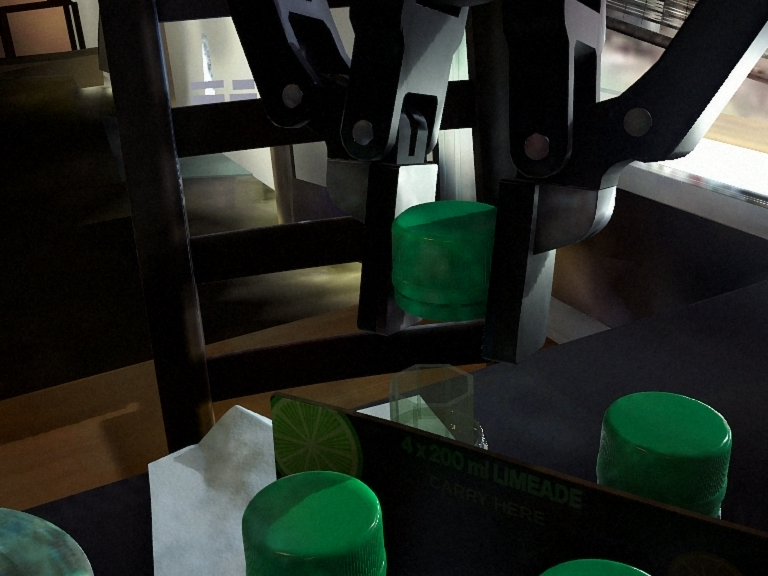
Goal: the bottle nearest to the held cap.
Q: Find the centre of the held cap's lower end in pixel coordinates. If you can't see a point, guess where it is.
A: (451, 296)
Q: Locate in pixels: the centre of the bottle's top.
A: (431, 384)
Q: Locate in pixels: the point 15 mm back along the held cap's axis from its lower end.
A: (451, 232)
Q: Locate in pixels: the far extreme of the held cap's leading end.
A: (450, 273)
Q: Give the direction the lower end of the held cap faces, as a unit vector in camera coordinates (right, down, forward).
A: [0.04, 0.91, 0.42]
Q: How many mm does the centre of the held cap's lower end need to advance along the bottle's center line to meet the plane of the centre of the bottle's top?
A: 22.6 mm
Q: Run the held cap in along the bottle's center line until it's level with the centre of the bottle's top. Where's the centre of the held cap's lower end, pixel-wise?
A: (452, 385)
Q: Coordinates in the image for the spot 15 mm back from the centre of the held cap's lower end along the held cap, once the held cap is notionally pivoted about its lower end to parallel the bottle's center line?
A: (450, 232)
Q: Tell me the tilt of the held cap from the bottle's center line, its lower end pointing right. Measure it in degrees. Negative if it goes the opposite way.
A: 0
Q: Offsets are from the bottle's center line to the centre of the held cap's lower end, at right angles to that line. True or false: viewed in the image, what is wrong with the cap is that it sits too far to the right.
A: True
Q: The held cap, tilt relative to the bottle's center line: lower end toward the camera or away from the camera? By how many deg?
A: away, 1°
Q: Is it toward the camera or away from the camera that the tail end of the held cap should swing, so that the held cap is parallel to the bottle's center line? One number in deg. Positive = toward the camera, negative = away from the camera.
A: -1
